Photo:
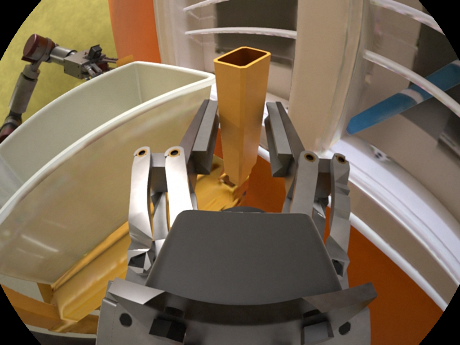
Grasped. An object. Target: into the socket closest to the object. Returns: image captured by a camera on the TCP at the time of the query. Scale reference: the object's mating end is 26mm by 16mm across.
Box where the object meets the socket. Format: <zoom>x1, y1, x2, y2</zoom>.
<zoom>190, 90, 310, 210</zoom>
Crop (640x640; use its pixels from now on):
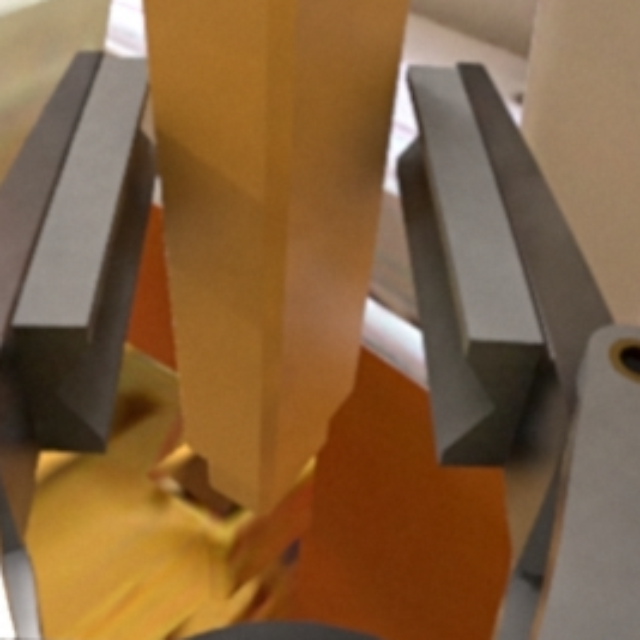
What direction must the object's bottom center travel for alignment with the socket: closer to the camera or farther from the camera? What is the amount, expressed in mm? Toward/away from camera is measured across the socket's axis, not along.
farther, 7.9 mm
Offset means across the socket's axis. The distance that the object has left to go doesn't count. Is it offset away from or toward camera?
Toward
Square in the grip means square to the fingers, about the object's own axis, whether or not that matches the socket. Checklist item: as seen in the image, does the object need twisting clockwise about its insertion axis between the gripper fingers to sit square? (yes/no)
No
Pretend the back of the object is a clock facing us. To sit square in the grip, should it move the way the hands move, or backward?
It should move backward, 33.2°.
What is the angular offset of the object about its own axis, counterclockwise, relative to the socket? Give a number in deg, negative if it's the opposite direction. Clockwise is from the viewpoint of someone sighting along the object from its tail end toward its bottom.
6.7
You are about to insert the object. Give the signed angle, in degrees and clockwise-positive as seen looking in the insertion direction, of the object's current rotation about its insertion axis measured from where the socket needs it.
-6.7°
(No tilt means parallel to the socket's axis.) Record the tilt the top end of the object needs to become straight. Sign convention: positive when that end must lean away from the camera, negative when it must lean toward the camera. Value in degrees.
13.3°
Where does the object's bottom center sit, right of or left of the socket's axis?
right
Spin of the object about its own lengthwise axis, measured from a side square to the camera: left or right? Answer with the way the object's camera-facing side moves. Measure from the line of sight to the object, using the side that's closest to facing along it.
left
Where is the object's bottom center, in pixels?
(268, 458)
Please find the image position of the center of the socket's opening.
(230, 461)
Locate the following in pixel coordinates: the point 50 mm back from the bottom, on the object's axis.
(273, 317)
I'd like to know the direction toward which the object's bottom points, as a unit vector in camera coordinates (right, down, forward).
[0.03, 0.52, 0.85]
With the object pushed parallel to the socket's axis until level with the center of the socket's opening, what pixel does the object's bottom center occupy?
(267, 486)
